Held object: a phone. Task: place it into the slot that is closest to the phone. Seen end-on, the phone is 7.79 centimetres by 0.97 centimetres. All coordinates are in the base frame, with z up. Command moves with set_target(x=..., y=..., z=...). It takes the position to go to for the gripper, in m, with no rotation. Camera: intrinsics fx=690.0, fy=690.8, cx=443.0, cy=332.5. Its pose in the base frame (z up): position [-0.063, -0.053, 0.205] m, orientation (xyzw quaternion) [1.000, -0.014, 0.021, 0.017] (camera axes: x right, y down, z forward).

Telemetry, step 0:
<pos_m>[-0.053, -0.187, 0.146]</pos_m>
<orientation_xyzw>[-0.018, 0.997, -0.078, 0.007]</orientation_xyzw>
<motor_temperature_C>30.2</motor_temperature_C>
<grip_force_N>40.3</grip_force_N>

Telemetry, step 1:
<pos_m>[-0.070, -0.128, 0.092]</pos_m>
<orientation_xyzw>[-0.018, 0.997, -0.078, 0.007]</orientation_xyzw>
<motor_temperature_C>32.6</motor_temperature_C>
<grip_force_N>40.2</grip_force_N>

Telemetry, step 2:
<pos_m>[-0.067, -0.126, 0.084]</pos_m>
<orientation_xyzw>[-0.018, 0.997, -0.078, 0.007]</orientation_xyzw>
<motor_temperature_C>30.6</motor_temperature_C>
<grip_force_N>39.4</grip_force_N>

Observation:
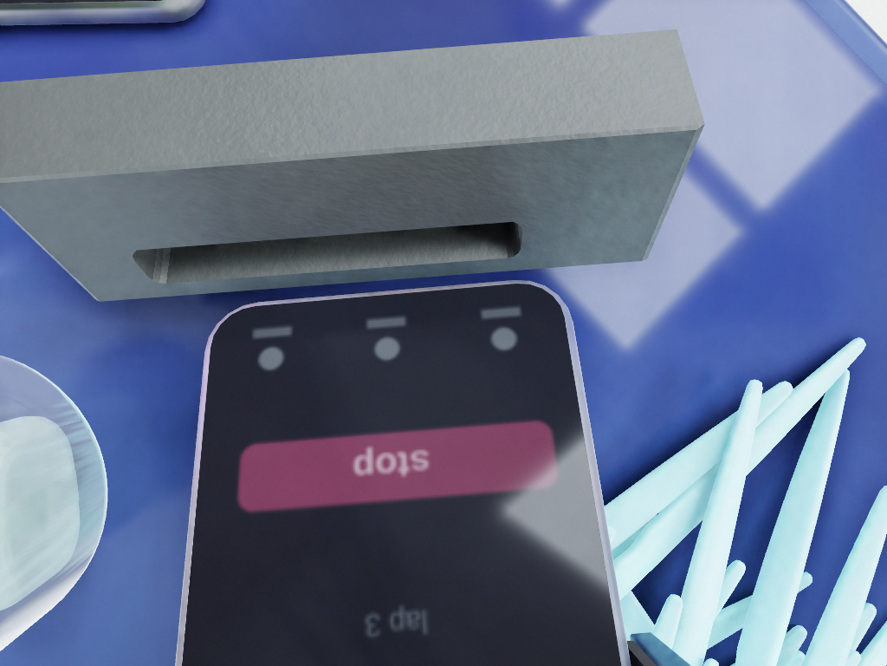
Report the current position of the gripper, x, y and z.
[-0.067, -0.126, 0.084]

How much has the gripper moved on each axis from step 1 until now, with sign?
[0.003, 0.002, -0.008]
